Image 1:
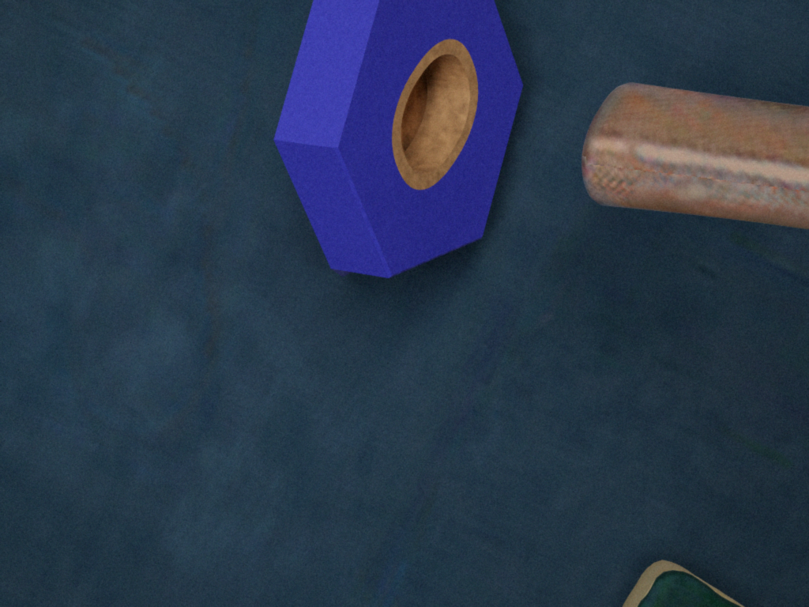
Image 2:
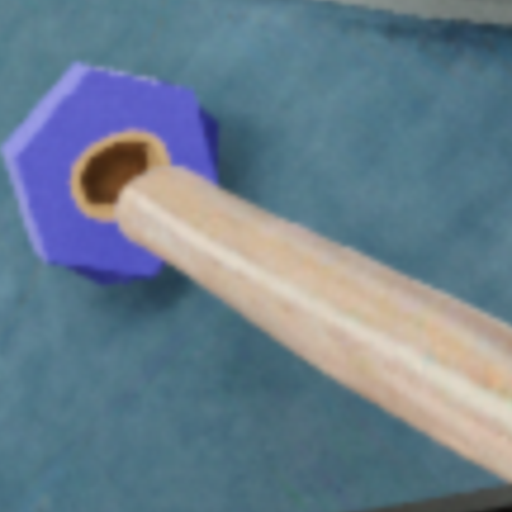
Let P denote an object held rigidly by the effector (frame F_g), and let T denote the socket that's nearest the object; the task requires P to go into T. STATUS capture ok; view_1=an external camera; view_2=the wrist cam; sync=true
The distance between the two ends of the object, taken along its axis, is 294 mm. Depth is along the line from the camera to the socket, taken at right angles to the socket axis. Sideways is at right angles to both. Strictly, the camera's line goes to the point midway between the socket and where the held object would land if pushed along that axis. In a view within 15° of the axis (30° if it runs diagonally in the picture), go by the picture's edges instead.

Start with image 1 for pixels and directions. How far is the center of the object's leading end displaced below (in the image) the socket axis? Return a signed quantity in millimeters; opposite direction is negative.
1.7
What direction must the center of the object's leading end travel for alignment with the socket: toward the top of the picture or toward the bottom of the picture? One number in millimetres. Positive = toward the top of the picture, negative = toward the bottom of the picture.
1.7
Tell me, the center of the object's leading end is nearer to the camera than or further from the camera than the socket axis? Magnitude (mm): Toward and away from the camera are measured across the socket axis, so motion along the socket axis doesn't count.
6.1 mm nearer
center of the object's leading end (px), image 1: (609, 142)
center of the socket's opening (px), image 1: (436, 114)
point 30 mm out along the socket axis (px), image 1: (554, 128)
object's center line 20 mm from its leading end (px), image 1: (696, 154)
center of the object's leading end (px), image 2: (156, 203)
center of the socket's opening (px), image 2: (121, 175)
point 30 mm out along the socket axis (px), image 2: (155, 194)
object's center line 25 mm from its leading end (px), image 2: (190, 223)
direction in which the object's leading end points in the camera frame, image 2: [-0.47, -0.14, 0.87]
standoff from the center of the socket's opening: 46.8 mm
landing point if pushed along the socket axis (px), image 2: (103, 173)
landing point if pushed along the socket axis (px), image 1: (420, 120)
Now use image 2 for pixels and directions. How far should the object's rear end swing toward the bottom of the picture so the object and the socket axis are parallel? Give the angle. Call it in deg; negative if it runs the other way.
-0.6
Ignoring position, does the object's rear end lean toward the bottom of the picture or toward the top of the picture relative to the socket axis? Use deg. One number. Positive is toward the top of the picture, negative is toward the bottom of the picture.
-0.6
